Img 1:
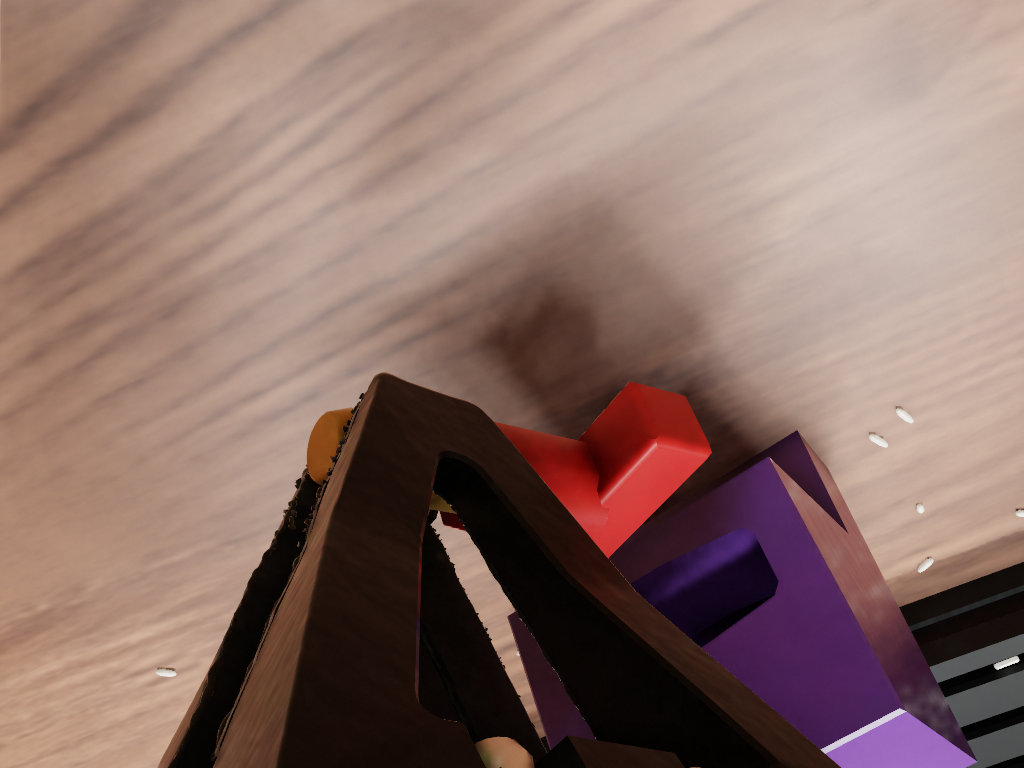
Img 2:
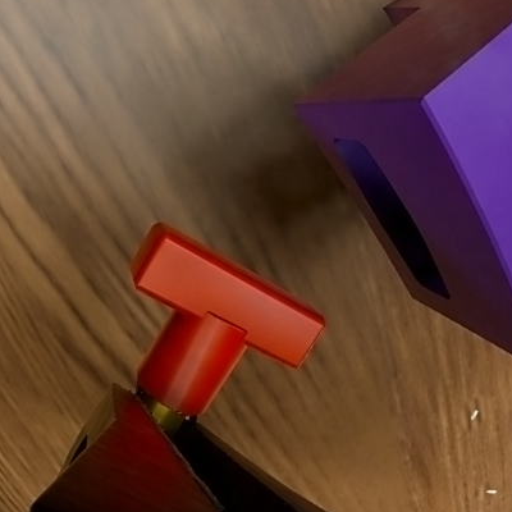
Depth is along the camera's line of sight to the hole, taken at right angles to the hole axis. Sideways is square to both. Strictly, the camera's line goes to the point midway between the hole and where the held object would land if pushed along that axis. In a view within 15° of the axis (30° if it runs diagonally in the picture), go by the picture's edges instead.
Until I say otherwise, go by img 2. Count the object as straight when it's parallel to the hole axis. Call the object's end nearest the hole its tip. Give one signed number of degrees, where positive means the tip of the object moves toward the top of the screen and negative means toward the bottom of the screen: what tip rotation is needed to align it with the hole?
-19

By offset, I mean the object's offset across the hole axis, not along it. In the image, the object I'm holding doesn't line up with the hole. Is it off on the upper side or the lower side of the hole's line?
upper

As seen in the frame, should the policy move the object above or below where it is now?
Below

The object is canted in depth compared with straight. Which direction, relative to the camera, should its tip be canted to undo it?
Away from the camera

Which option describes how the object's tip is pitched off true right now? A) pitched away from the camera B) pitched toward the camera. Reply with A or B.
B

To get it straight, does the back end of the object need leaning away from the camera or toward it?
Toward the camera
